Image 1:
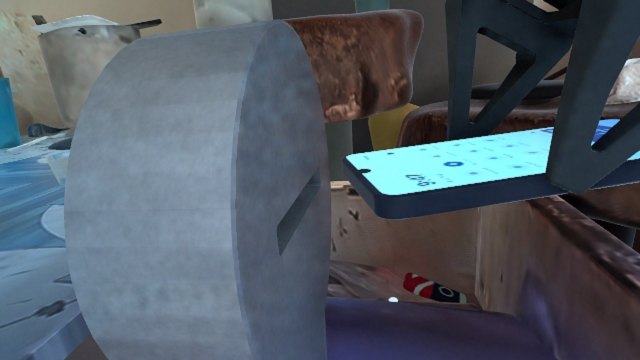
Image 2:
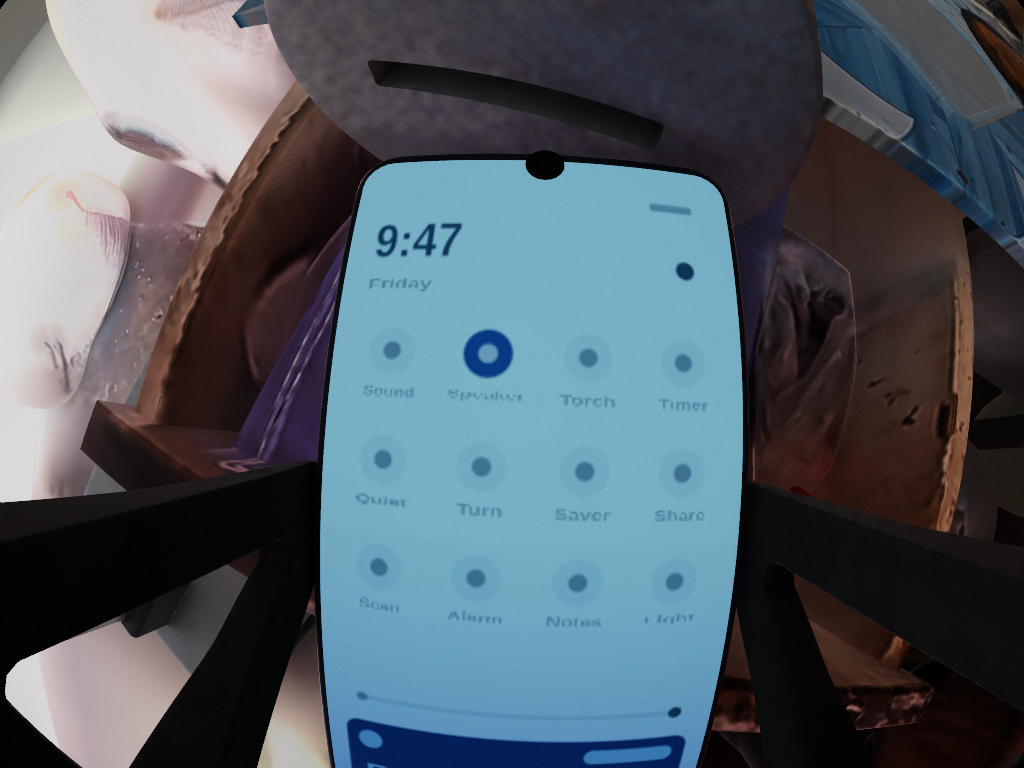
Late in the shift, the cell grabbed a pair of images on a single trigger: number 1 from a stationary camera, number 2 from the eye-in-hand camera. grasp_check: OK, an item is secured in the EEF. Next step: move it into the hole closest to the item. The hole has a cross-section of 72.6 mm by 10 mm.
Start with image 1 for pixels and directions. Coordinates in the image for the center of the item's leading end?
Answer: (355, 182)
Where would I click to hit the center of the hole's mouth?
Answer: (303, 201)
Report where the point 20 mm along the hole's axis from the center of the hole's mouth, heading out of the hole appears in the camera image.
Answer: (354, 200)
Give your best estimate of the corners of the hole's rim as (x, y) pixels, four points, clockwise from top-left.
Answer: (319, 166), (320, 185), (279, 257), (275, 227)
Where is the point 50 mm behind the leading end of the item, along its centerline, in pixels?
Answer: (467, 166)
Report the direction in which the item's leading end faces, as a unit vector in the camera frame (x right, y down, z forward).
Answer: [-0.98, 0.14, -0.11]
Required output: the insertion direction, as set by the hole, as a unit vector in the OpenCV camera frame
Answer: [-0.98, 0.03, 0.19]
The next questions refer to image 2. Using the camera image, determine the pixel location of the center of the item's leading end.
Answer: (544, 164)
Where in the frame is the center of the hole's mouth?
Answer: (505, 93)
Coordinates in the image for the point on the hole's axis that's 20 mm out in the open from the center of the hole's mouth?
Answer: (469, 155)
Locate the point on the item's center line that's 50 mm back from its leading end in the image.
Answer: (535, 424)
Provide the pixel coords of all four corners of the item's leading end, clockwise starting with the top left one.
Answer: (379, 154), (709, 167), (695, 191), (391, 178)
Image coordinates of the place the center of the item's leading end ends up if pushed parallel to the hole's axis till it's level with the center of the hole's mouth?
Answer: (573, 102)
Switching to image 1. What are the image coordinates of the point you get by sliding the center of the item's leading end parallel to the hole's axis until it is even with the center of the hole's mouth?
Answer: (311, 183)
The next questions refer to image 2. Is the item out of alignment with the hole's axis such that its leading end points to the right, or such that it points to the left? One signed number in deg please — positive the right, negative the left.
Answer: -17
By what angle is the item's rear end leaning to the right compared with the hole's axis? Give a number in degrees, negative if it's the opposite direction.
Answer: +17
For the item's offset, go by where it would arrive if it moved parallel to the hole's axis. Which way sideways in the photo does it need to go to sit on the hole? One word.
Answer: left
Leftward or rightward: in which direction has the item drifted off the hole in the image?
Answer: Rightward
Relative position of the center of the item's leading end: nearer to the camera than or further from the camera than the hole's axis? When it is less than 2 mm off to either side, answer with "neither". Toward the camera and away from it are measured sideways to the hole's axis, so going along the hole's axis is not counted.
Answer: Nearer
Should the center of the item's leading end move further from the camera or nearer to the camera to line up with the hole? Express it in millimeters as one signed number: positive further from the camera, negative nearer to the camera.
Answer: +7.2
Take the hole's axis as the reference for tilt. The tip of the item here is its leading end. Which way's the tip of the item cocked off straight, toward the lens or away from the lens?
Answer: Away
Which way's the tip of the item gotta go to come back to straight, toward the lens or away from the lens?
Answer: Toward
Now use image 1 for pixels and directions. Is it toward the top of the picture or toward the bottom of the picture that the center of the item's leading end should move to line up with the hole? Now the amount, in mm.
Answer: Down, 7.2 mm
